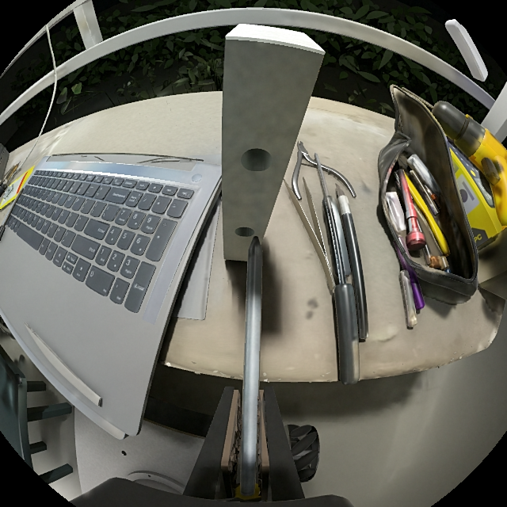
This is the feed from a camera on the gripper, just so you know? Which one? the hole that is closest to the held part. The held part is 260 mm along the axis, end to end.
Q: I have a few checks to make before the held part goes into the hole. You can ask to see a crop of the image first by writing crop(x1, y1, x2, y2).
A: crop(210, 210, 310, 310)
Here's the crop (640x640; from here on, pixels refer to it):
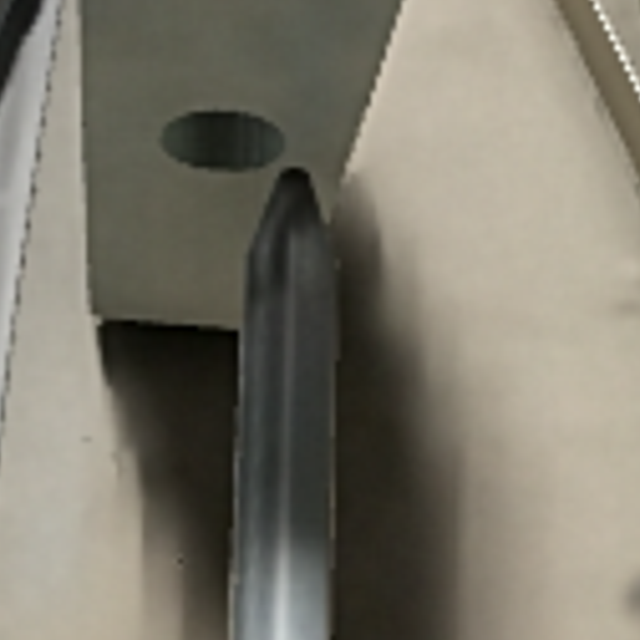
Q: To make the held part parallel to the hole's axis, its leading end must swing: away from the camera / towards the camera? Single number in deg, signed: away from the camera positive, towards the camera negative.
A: 0
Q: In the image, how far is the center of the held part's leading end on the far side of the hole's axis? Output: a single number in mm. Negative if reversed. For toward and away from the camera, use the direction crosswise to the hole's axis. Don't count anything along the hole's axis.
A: 2.2
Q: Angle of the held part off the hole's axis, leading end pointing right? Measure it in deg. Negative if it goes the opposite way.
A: -1
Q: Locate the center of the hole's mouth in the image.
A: [222, 142]
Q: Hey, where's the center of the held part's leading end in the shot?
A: [293, 166]
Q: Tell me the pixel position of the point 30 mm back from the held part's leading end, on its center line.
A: [283, 507]
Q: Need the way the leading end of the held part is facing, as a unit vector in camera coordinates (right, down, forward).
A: [0.03, -0.92, 0.39]
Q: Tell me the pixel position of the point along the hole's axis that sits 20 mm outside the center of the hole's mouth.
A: [208, 364]
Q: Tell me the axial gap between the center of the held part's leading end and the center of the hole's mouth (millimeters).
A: 0.8 mm
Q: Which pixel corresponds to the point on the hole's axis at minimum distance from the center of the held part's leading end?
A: [222, 150]
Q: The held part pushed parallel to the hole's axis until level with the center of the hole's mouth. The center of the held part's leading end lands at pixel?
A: [293, 158]
